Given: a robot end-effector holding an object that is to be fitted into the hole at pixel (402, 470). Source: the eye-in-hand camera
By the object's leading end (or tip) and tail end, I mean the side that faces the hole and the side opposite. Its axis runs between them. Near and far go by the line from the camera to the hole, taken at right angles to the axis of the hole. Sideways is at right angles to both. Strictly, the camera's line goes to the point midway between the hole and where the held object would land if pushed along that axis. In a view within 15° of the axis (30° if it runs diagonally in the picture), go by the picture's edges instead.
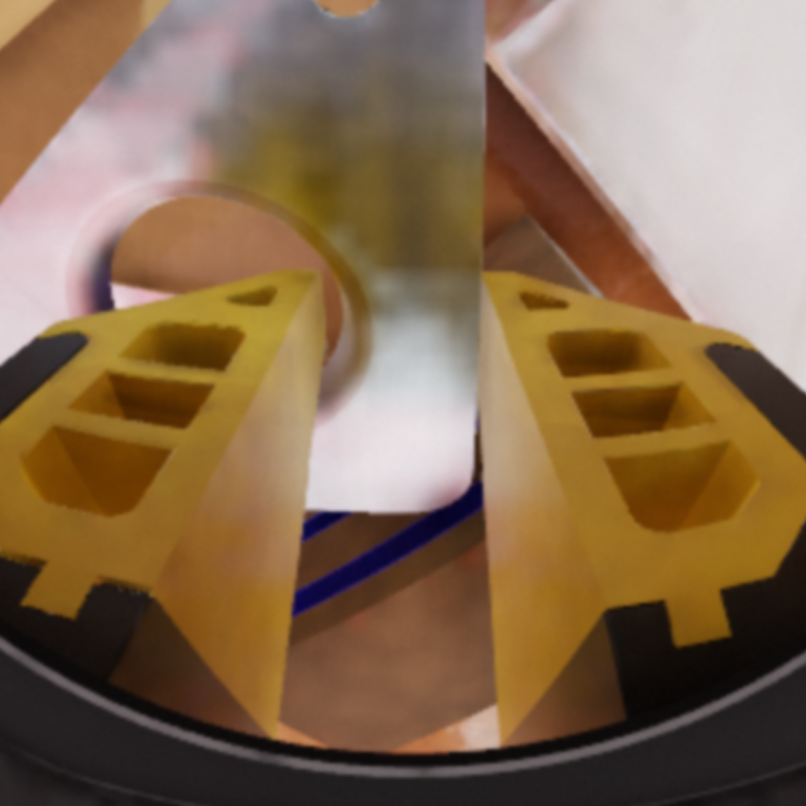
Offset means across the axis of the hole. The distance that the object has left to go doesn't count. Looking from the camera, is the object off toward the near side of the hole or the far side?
Near side

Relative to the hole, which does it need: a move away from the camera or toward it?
away

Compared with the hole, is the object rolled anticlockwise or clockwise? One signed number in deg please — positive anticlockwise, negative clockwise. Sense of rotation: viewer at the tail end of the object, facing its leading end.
-8

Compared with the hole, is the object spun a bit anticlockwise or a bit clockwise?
clockwise

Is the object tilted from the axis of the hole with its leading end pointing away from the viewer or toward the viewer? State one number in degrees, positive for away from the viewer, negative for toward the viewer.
1

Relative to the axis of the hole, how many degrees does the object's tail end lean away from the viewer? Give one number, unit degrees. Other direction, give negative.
-1

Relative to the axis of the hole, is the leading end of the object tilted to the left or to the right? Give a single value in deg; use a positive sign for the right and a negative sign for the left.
6
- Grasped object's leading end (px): (454, 498)
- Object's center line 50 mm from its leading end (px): (199, 312)
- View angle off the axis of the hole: 62°
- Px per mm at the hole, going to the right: 5.2
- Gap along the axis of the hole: 0.003 m
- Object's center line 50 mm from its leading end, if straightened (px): (222, 287)
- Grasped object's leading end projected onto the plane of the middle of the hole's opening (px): (464, 506)
